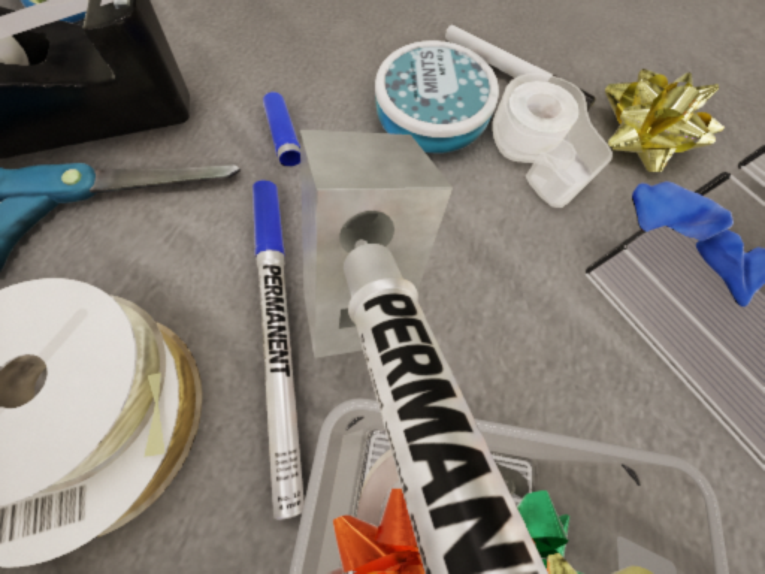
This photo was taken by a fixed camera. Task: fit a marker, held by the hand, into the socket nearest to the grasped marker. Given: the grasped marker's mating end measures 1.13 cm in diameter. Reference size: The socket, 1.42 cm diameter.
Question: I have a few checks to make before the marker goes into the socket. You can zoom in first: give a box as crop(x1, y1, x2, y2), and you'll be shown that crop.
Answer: crop(230, 180, 470, 420)
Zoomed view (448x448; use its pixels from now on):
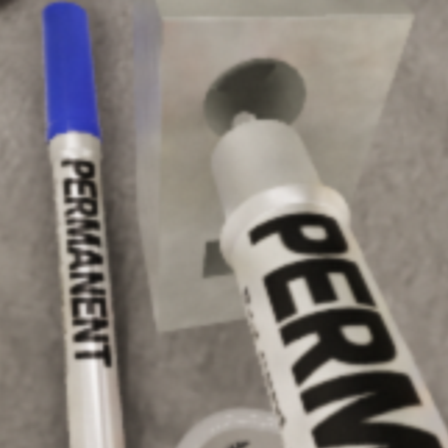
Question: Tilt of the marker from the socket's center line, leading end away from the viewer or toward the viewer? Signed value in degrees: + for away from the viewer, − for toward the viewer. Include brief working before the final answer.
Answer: Leading end at x=242, y=117
30 mm back along its center line: x=310, y=300
If it were straight, that would be at x=313, y=309
The difference has a component of 9.1 px toward the viewer
At about 5.22 px/mm, that's 9.1 / 5.22 = 1.7 mm
Its rear end leans asin(1.7 / 30) = 3° that way, so its leading end points away from the viewer
Answer: 3
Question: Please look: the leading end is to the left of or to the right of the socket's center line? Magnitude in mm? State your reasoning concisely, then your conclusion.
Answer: Leading end at x=242, y=117, socket at x=255, y=103
Gap along the axis ≈ 2.9 mm
Pushed straight in, it lands at x=237, y=103
Its miss has a component of 17.3 px to the left
Scale that way ≈ 7.48 px/mm
Offset = 17.3 / 7.48 = 2.3 mm
Answer: left, 2.3 mm
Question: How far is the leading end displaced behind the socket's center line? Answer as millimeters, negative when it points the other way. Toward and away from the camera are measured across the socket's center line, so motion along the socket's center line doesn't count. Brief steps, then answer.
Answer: Leading end at x=242, y=117, socket at x=255, y=103
Gap along the axis ≈ 2.9 mm
Pushed straight in, it lands at x=237, y=103
Its miss has a component of 6.8 px toward the viewer
Scale that way ≈ 5.79 px/mm
Offset = 6.8 / 5.79 = 1.2 mm
Answer: -1.2
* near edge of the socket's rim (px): x=240, y=62
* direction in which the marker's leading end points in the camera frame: [-0.27, -0.68, 0.69]
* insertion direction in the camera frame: [-0.28, -0.72, 0.64]
